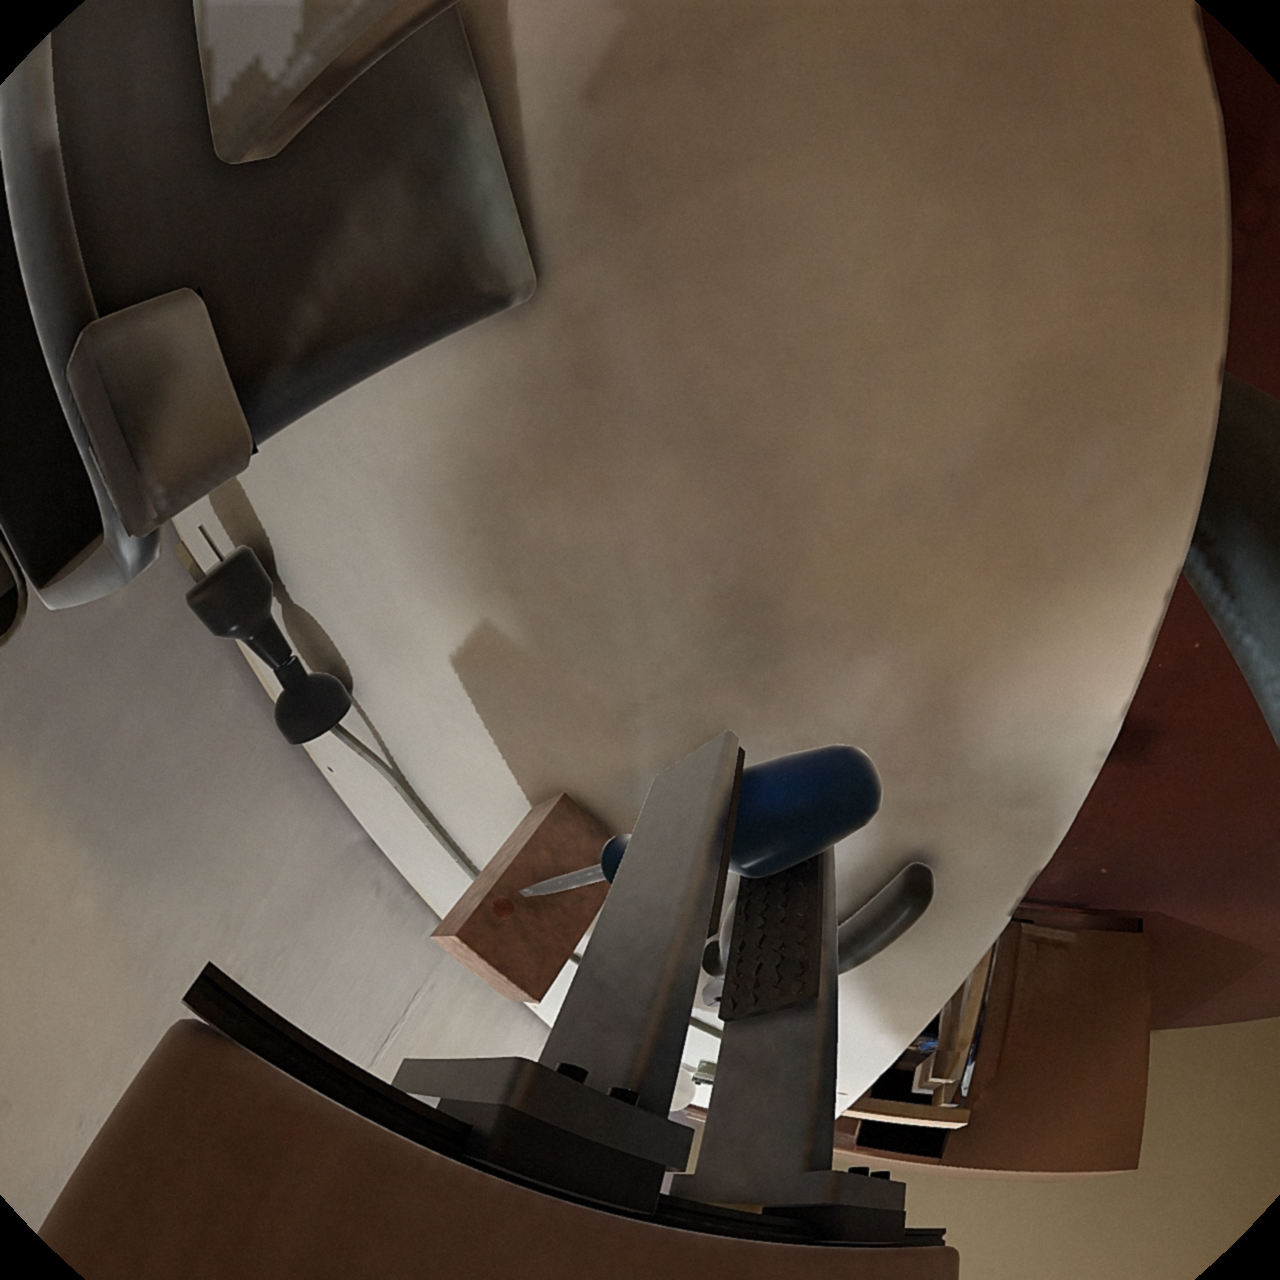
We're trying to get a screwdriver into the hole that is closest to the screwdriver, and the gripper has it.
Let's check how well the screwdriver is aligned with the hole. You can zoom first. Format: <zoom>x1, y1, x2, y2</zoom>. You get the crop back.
<zoom>470, 840, 570, 940</zoom>
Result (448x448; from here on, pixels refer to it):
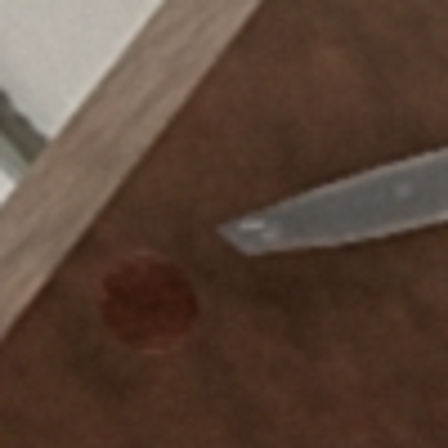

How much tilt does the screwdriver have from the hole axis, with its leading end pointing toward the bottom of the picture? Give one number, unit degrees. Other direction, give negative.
+2

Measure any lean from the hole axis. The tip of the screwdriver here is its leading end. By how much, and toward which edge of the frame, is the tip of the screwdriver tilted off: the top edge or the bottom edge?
2° toward the bottom edge

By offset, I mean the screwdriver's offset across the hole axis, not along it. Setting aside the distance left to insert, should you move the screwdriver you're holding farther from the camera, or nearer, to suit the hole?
Nearer

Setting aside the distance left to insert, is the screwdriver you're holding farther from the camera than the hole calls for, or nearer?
Farther

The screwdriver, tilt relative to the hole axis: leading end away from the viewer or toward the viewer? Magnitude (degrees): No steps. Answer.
2° toward

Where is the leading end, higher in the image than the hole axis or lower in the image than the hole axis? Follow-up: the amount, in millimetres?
4.0 mm higher

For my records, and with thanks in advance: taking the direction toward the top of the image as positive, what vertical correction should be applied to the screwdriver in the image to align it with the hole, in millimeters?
-4.0 mm
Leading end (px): (234, 240)
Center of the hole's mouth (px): (149, 303)
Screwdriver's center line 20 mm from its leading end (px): (350, 209)
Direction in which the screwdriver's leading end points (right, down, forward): [-0.61, 0.47, 0.64]
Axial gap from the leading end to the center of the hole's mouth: 1.1 mm
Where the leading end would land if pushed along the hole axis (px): (229, 241)
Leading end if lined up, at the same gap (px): (154, 302)
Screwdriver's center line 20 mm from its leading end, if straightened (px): (344, 218)
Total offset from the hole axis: 9.5 mm
